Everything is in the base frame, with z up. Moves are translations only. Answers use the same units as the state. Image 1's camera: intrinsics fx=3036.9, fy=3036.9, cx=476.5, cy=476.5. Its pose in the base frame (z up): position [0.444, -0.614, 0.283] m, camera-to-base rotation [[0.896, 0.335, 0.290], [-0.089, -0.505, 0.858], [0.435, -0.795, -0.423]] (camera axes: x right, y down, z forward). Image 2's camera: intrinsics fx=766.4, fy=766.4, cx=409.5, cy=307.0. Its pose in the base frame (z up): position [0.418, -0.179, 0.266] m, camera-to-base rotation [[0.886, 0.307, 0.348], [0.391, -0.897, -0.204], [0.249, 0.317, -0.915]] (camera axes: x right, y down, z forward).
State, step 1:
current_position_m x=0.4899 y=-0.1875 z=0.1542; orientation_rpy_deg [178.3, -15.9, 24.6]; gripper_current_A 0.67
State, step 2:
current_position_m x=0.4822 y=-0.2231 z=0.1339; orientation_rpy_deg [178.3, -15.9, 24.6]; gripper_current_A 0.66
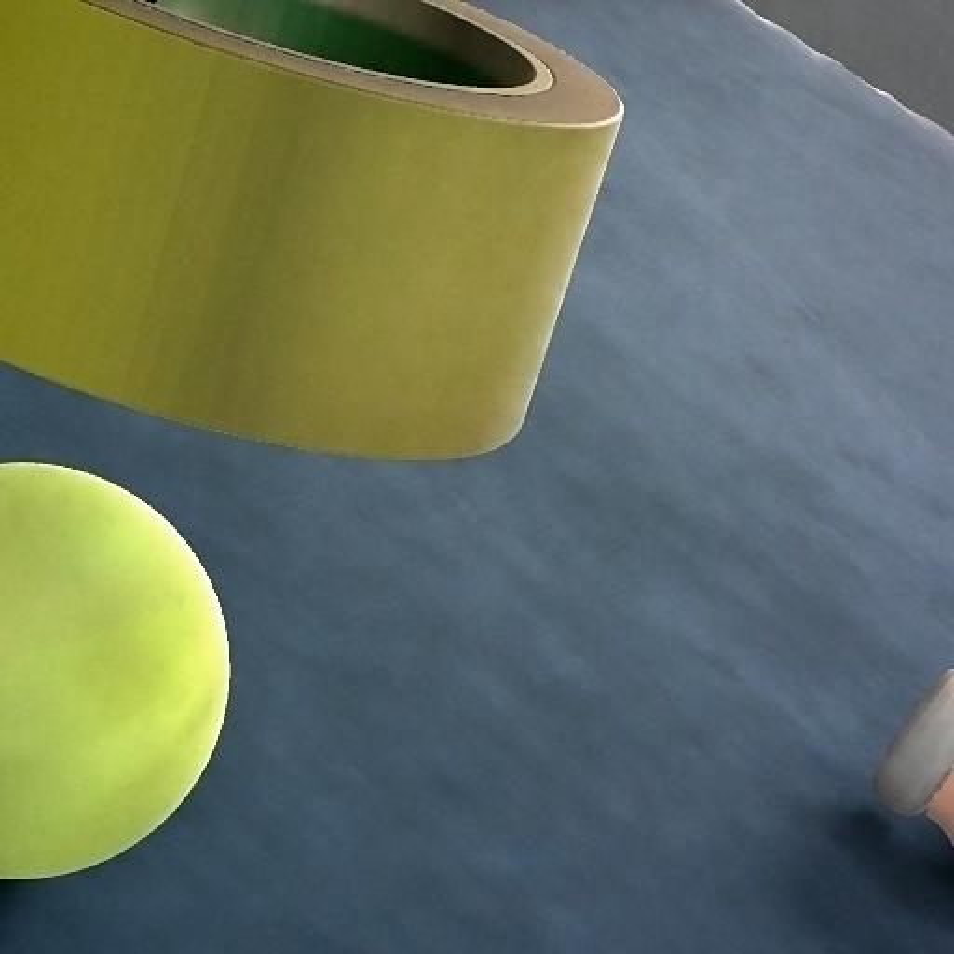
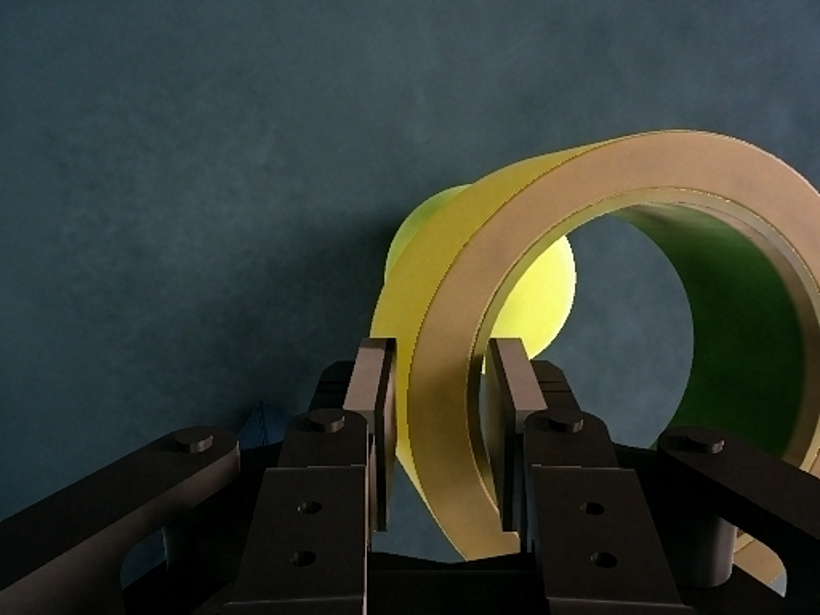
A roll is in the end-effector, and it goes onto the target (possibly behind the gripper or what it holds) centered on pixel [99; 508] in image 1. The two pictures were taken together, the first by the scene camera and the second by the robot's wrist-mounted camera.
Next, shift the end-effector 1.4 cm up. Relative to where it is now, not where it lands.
x=0.0000 y=0.0000 z=0.0140
